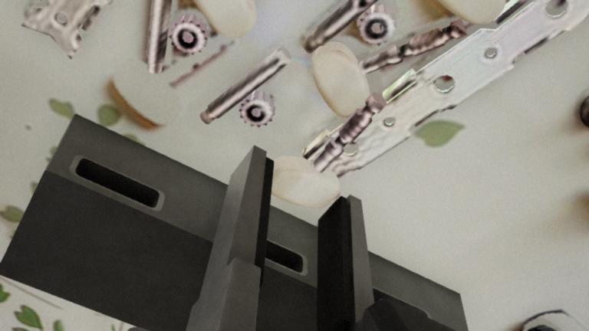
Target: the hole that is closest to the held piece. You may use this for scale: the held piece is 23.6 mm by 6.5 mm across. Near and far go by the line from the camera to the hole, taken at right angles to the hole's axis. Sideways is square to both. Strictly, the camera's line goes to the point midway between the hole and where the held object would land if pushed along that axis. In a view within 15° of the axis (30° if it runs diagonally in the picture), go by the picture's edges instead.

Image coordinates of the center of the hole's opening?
[268, 250]

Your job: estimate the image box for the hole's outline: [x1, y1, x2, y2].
[232, 225, 303, 274]

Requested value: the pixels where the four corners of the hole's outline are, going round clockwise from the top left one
[235, 225], [303, 256], [302, 274], [232, 243]

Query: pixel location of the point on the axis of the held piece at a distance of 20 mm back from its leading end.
[329, 153]

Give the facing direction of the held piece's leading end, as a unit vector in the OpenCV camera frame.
[-0.56, 0.64, 0.53]

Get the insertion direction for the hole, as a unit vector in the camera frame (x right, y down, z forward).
[-0.52, 0.67, 0.53]

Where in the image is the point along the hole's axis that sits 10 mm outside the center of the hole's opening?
[285, 230]

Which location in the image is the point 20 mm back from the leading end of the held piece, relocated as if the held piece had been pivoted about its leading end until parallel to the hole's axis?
[326, 150]

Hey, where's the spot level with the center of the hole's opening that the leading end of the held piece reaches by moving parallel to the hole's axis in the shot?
[252, 243]

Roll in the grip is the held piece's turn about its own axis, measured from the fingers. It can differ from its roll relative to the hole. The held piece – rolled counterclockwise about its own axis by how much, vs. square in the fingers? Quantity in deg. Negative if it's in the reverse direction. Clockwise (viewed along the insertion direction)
13

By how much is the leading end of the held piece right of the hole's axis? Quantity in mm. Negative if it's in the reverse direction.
-5

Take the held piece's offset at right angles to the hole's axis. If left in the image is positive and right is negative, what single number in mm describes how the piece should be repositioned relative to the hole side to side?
-5 mm

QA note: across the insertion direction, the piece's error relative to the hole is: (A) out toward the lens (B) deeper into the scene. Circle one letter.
A

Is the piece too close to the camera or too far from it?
Too close

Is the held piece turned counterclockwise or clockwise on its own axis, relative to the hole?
counterclockwise
